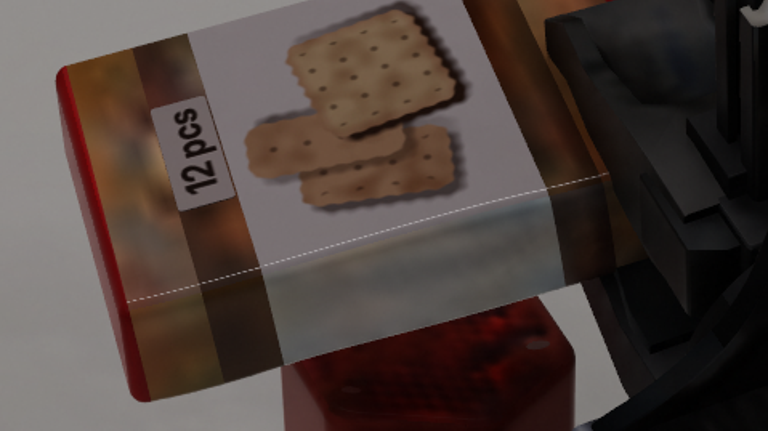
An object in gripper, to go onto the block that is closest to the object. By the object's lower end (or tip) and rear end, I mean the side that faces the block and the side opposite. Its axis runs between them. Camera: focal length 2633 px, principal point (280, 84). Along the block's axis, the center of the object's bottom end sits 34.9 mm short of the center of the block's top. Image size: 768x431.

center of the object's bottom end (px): (376, 202)
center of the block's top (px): (424, 331)
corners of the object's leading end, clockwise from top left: (60, 155), (585, 14), (718, 252), (137, 415)
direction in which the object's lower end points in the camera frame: [0.12, 0.74, 0.66]
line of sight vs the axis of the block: 52.6°
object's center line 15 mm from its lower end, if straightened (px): (372, 106)
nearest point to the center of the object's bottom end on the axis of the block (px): (419, 129)
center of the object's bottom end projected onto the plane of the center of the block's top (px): (383, 409)

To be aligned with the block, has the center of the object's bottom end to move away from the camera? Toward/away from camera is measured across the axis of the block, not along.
yes

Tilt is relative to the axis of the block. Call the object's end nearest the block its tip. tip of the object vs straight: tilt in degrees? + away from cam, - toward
+10.1°

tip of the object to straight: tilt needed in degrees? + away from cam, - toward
-10.1°

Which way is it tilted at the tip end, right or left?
right

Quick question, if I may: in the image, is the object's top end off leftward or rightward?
It is off 3.9° leftward.

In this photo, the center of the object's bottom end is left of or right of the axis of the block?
left
